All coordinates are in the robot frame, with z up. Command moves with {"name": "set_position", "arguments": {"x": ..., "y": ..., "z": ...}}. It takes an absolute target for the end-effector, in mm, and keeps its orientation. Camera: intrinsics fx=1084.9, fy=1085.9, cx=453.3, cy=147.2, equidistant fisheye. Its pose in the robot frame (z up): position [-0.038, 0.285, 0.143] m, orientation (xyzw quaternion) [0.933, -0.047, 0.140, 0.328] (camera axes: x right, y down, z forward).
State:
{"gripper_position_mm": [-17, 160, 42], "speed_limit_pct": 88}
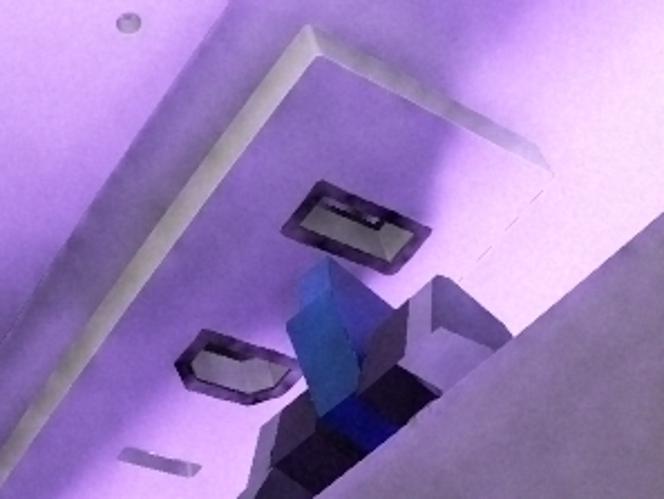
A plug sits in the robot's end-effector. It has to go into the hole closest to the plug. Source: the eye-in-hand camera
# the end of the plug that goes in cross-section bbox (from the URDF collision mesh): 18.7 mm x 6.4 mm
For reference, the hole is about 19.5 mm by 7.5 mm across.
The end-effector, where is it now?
[-17, 160, 42]
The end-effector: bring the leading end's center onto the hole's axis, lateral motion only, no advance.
{"name": "set_position", "arguments": {"x": -13, "y": 163, "z": 42}}
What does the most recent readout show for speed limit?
88%
